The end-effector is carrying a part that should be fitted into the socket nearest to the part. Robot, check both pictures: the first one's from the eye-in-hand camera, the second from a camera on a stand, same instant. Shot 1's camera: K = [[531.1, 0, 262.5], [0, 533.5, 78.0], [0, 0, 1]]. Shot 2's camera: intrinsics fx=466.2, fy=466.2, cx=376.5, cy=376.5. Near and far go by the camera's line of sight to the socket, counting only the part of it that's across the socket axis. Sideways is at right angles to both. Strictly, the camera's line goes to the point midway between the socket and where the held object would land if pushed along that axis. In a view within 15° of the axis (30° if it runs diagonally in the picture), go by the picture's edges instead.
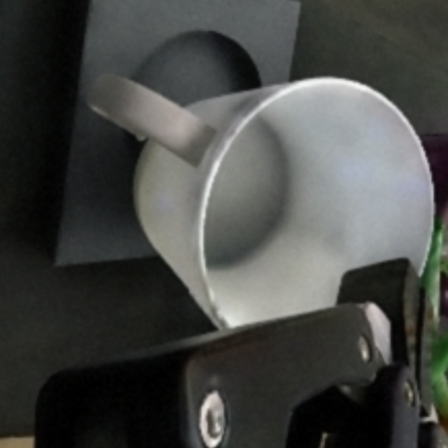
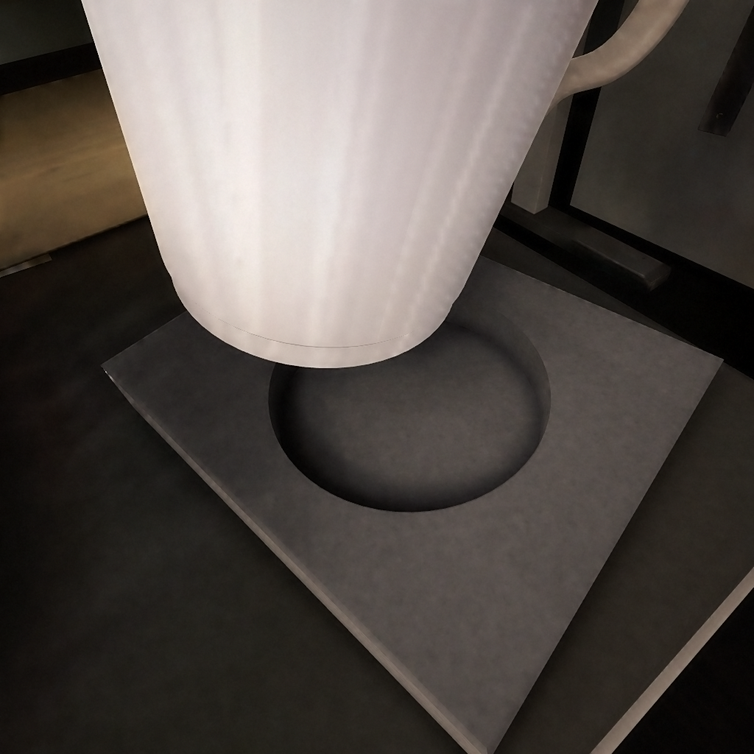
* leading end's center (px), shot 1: (212, 181)
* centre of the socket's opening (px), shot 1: (197, 108)
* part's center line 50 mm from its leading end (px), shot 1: (272, 200)
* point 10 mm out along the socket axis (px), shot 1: (208, 112)
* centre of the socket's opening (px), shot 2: (405, 377)
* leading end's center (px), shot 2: (319, 259)
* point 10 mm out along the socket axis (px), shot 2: (404, 348)
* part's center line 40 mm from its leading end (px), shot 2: (331, 59)
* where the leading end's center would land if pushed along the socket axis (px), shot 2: (333, 329)
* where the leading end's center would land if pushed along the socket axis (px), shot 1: (188, 165)
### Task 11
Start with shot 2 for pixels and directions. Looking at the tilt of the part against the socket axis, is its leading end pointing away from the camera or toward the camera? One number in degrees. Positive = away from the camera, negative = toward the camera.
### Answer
3
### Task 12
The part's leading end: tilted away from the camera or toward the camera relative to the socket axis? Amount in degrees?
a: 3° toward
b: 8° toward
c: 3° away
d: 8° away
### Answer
c
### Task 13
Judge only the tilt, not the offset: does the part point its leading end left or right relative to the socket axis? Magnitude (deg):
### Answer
left, 12°
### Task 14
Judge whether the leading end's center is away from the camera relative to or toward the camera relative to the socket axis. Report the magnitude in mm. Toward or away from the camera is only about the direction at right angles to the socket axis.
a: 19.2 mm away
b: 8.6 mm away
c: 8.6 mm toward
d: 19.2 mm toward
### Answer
a
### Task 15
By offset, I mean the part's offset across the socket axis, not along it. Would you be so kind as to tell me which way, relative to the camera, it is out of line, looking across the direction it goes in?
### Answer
Away from the camera
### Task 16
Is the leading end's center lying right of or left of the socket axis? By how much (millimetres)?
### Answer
left, 16.6 mm
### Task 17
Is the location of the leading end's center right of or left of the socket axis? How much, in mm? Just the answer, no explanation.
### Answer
left, 16.6 mm
